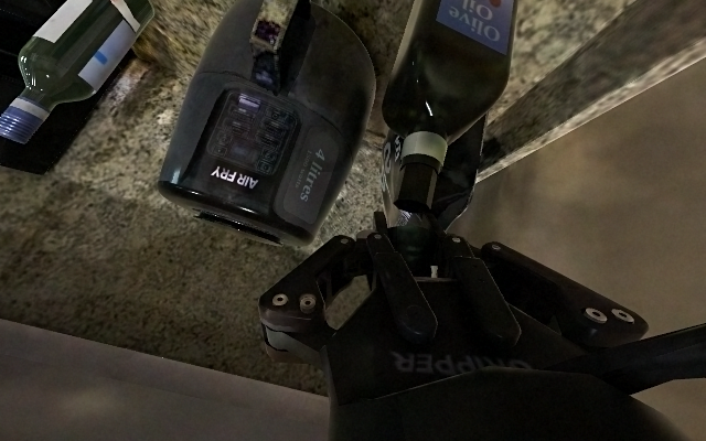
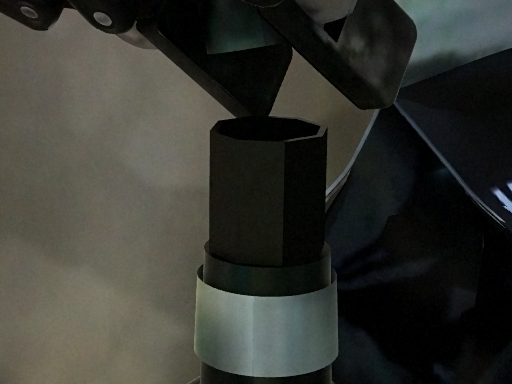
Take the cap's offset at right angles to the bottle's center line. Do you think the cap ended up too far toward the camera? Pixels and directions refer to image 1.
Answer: No
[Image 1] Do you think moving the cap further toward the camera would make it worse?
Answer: No
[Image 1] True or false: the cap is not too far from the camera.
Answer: False
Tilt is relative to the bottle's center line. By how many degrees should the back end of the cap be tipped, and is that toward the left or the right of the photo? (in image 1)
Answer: 13°, toward the left.
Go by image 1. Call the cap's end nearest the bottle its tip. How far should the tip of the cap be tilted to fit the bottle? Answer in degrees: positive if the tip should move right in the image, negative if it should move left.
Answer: +13°
